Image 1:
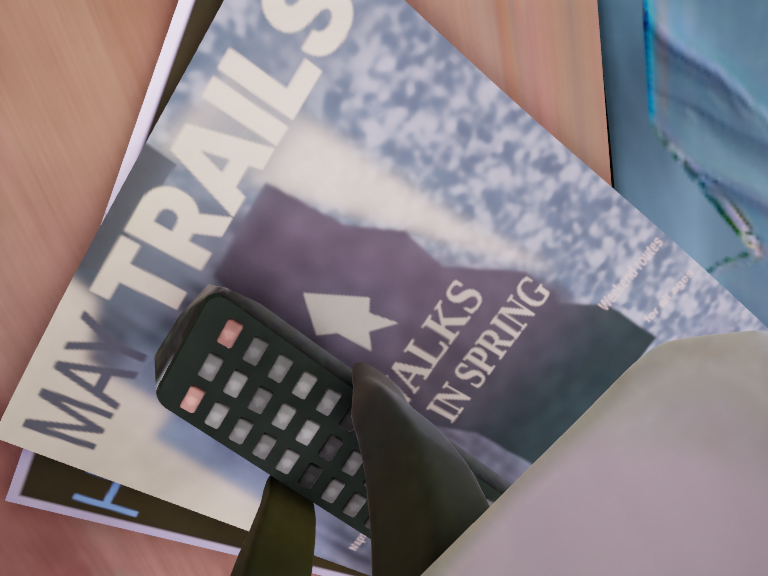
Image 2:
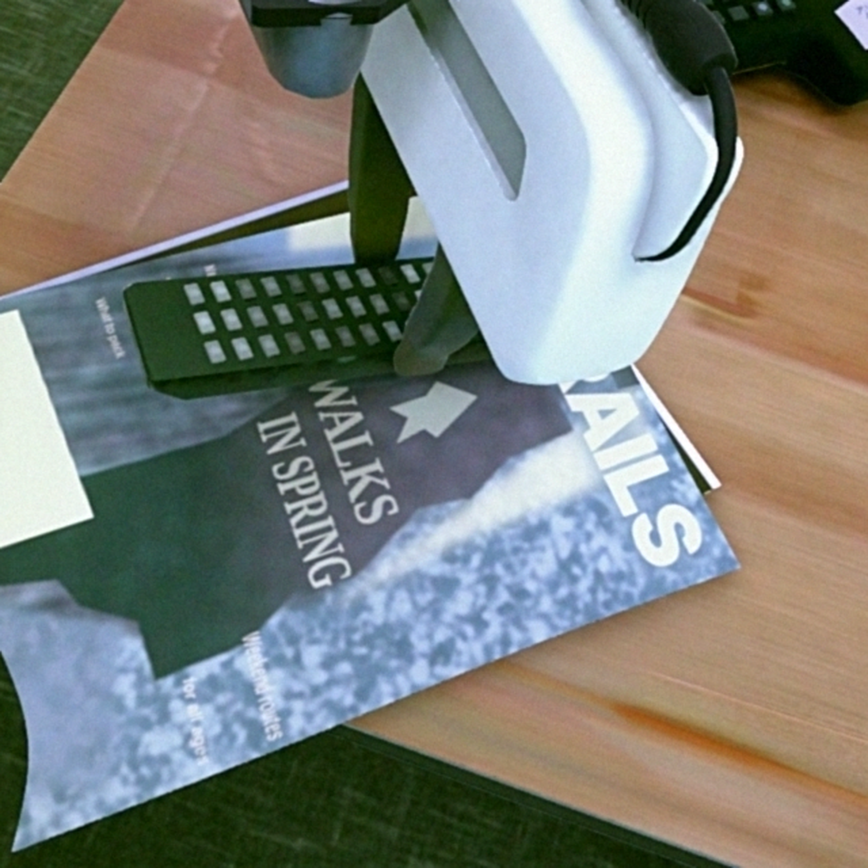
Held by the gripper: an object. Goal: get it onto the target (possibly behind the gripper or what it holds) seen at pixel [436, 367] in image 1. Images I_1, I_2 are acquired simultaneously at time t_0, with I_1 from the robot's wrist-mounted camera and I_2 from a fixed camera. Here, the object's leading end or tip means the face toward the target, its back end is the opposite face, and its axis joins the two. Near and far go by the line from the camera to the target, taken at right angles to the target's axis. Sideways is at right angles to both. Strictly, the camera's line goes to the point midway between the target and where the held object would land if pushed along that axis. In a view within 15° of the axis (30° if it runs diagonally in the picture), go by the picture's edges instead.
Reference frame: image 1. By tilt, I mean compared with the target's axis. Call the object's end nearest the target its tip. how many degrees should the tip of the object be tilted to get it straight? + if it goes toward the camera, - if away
+8°

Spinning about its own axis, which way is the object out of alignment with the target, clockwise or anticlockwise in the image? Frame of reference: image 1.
It's out clockwise.

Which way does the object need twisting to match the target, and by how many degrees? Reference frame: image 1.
Counterclockwise, 2°

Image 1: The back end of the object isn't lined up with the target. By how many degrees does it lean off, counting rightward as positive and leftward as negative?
-12°

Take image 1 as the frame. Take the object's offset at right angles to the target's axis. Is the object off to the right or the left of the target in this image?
The left

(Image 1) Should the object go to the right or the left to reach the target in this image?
The right

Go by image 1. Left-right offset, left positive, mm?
36.2 mm
